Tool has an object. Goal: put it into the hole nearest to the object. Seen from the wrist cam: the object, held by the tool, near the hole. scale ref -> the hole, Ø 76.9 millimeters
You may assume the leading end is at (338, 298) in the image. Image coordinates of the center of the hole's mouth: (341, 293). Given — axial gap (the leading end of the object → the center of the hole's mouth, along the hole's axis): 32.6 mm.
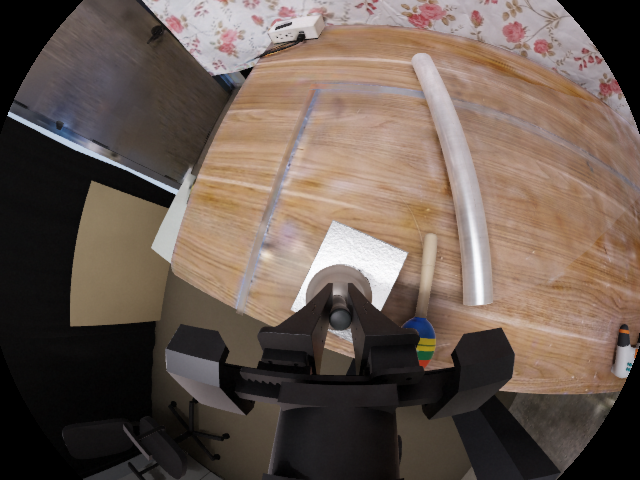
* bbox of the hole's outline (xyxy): [312, 263, 371, 323]
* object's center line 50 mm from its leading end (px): (339, 303)
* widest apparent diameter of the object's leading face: 67 px
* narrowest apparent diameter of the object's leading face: 65 px
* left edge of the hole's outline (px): (312, 293)
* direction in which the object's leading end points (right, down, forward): [0.08, 0.15, 0.99]
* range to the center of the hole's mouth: 29.8 cm
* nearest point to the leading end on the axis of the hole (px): (335, 295)
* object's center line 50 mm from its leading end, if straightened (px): (328, 302)
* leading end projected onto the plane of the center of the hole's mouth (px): (343, 295)
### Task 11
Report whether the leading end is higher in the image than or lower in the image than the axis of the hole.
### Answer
lower
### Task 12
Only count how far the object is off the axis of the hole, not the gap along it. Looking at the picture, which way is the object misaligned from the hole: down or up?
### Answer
Down
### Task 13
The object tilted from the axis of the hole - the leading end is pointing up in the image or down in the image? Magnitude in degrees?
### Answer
up, 1°
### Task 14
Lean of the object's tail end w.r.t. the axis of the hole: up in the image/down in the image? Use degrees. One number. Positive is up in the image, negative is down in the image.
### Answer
-1
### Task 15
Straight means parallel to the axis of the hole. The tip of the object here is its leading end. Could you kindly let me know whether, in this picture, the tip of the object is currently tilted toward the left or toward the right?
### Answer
The tip is tilted toward the left.
